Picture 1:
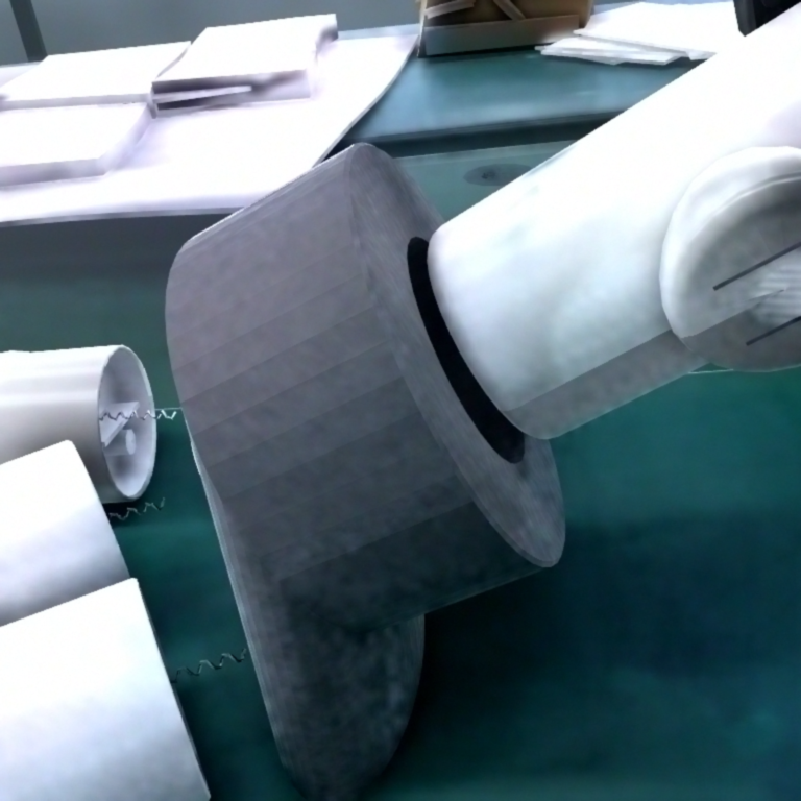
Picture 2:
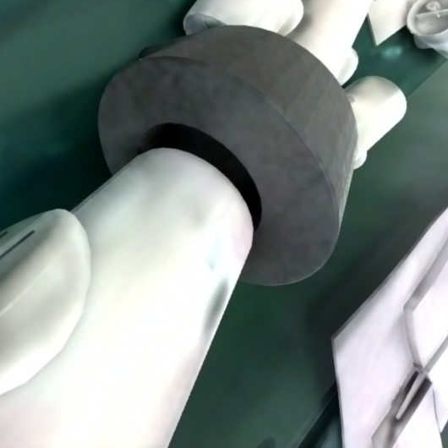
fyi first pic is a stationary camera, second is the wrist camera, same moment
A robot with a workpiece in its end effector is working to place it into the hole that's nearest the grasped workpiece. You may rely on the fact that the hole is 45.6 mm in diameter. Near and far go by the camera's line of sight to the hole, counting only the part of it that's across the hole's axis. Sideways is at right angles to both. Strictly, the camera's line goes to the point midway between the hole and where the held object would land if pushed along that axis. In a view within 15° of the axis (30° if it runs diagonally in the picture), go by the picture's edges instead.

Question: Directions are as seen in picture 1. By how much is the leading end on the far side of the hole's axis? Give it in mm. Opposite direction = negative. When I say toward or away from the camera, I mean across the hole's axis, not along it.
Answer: 5.8
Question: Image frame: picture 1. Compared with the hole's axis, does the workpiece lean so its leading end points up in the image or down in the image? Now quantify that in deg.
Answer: down, 4 degrees
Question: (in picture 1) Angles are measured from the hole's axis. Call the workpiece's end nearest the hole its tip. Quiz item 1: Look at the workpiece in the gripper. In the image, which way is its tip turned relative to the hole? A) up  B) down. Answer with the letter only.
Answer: B
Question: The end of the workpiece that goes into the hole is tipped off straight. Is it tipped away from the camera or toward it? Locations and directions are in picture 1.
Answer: away
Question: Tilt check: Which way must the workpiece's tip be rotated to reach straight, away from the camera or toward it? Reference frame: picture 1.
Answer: The tip must be rotated 4° toward the camera.
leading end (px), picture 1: (486, 338)
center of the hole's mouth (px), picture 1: (469, 349)
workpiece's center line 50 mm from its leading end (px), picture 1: (737, 199)
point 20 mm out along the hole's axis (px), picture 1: (568, 302)
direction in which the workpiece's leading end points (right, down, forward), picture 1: [-0.81, 0.44, 0.38]
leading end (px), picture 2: (188, 205)
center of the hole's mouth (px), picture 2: (192, 187)
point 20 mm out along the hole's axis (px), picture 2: (152, 233)
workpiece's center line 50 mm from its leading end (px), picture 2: (56, 381)
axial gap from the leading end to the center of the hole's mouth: 2.6 mm
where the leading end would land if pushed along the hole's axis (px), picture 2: (192, 199)
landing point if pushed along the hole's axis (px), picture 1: (474, 344)
